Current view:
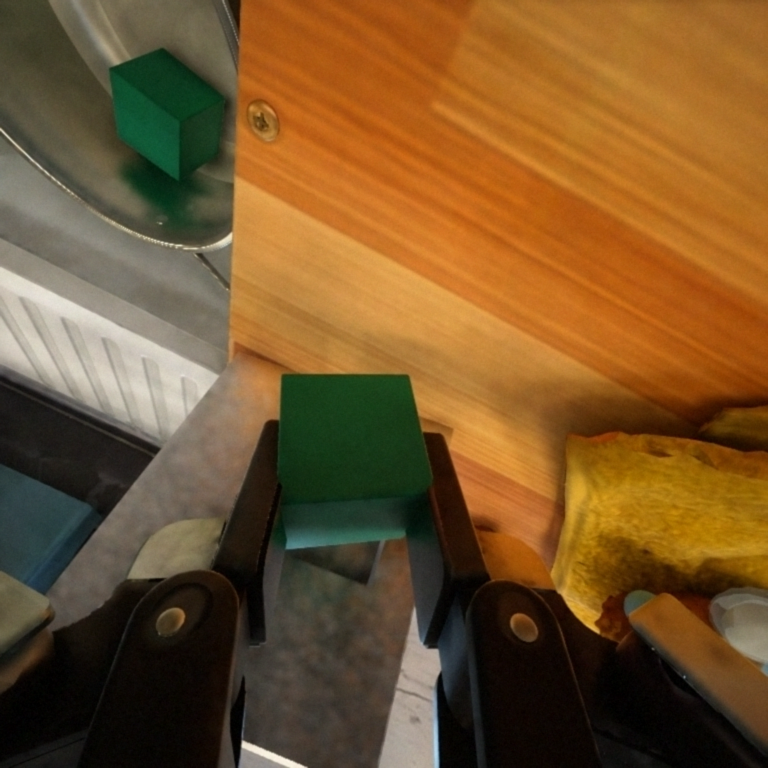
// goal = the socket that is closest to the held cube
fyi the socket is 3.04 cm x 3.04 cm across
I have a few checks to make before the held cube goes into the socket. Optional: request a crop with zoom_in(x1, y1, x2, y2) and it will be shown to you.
zoom_in(130, 330, 420, 620)
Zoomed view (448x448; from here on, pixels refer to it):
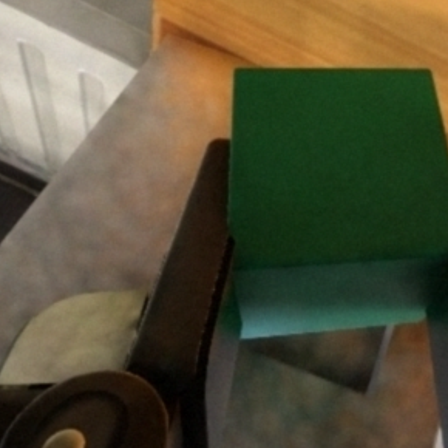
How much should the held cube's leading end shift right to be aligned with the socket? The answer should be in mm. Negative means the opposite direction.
0.6
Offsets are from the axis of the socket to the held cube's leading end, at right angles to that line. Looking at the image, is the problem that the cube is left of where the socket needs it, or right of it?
It's left of it.
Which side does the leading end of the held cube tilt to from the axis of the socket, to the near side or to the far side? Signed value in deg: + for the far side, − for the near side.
-1
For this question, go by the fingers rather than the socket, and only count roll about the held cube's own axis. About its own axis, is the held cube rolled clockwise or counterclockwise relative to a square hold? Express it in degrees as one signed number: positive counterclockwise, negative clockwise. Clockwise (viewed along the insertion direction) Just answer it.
8
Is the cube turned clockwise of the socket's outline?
No.
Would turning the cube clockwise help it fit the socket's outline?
Yes.
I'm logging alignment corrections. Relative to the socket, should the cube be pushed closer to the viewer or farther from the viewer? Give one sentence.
It should be pushed closer to the viewer.
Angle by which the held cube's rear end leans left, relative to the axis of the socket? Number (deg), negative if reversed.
-1
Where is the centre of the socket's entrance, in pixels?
x=321, y=280
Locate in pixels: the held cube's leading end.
x=325, y=241
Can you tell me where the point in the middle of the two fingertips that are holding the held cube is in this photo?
x=348, y=187
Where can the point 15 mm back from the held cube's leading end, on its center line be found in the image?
x=334, y=201
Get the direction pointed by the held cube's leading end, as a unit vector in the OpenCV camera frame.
[-0.18, 0.61, 0.77]
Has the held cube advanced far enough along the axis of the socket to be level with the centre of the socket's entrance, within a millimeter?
No
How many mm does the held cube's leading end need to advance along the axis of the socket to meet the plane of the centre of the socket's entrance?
12.3 mm
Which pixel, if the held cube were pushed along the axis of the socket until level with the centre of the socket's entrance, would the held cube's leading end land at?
x=320, y=266
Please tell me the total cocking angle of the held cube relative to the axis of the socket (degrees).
1
